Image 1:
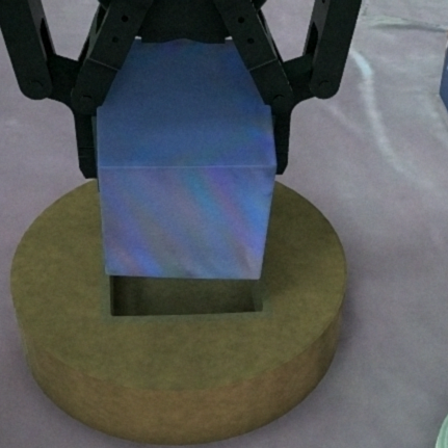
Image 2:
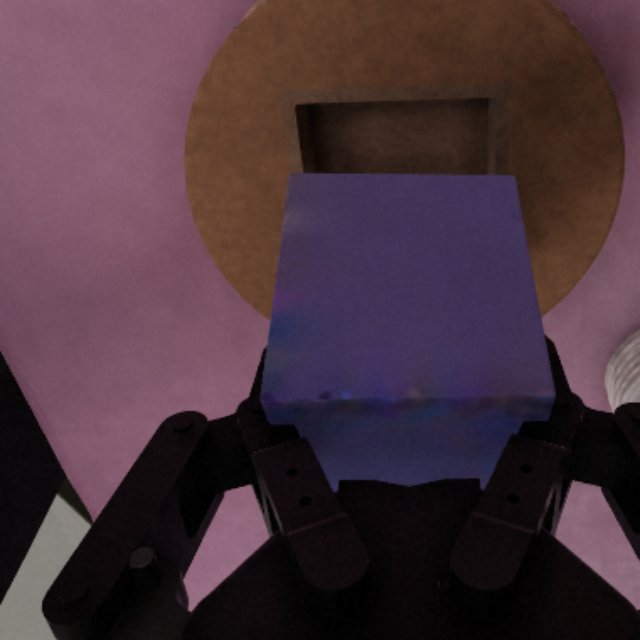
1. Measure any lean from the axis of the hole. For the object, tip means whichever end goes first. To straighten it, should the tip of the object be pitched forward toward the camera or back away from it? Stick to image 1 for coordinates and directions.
The tip should be pitched forward toward the camera.
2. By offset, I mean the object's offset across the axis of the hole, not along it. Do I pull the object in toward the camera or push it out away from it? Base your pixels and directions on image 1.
Push it out away from the camera, 4.0 mm.
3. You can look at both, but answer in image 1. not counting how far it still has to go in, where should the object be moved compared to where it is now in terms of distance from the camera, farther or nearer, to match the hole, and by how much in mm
farther, 4.0 mm
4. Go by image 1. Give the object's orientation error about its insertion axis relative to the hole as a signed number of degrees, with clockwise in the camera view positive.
3°
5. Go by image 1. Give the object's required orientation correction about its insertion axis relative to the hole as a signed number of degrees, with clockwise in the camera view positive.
-3°
